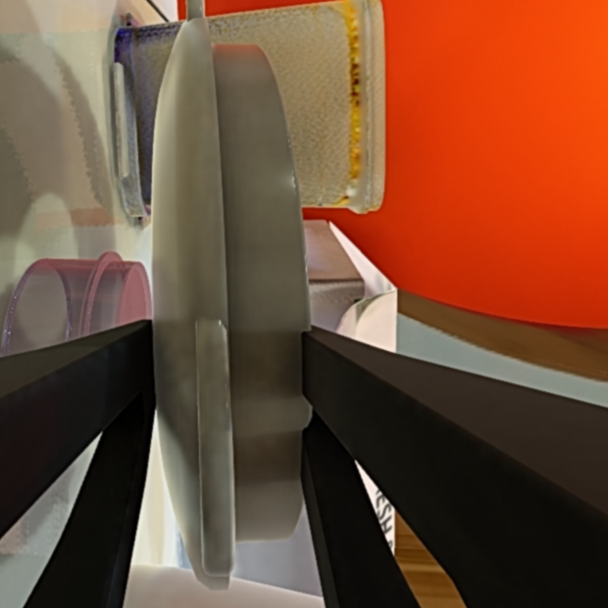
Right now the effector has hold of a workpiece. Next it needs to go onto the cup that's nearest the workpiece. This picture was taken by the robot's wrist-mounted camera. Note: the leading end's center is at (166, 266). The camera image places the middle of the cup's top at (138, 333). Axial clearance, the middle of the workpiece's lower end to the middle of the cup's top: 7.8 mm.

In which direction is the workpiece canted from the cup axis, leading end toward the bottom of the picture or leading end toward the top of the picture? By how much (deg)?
Down, 1°

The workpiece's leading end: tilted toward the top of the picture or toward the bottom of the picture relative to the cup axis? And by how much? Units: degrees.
Down, 1°

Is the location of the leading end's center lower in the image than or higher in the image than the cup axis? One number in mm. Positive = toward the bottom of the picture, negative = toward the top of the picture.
-18.7

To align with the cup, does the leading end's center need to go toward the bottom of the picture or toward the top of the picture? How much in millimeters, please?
Down, 18.7 mm

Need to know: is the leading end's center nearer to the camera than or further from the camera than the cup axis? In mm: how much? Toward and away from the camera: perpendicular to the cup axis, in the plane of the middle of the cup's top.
Further, 1.3 mm

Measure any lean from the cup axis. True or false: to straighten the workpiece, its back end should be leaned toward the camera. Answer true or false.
true

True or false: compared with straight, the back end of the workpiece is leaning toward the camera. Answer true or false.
false
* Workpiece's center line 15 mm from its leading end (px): (217, 265)
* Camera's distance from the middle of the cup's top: 13.4 cm
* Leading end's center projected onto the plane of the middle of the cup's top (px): (140, 266)
